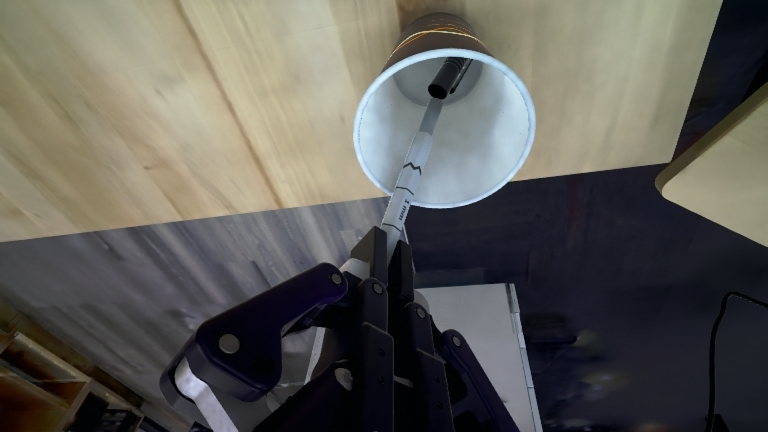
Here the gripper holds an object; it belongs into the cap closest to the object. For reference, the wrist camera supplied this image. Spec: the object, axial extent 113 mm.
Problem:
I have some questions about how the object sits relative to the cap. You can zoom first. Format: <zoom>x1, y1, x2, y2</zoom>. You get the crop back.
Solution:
<zoom>380, 60, 480, 160</zoom>
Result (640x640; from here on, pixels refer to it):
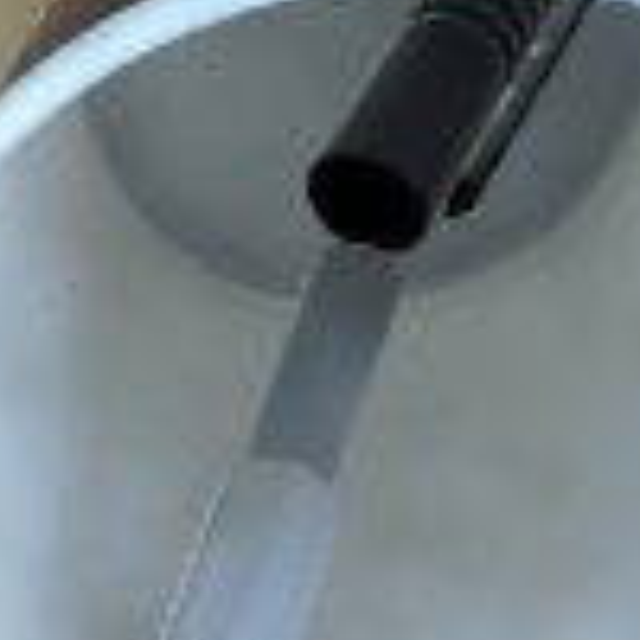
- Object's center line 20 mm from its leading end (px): [298, 440]
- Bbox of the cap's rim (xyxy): [314, 159, 418, 247]

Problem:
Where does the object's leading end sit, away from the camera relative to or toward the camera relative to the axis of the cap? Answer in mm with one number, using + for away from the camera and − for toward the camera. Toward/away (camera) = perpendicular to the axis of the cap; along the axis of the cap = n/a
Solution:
3.9

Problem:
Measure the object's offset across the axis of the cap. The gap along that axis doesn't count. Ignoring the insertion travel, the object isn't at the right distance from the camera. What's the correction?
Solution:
Bring it closer to the camera.
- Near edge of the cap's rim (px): [385, 170]
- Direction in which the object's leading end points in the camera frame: [0.32, -0.85, 0.42]
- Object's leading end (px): [357, 278]
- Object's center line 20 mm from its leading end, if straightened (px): [265, 434]
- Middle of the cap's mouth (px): [365, 204]
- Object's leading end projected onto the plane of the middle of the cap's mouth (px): [377, 245]

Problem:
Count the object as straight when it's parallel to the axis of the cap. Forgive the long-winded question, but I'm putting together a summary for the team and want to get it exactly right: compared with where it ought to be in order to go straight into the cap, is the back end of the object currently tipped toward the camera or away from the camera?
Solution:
Toward

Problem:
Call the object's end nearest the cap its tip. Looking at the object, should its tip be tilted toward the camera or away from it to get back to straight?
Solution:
toward
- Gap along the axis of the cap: 4.5 mm
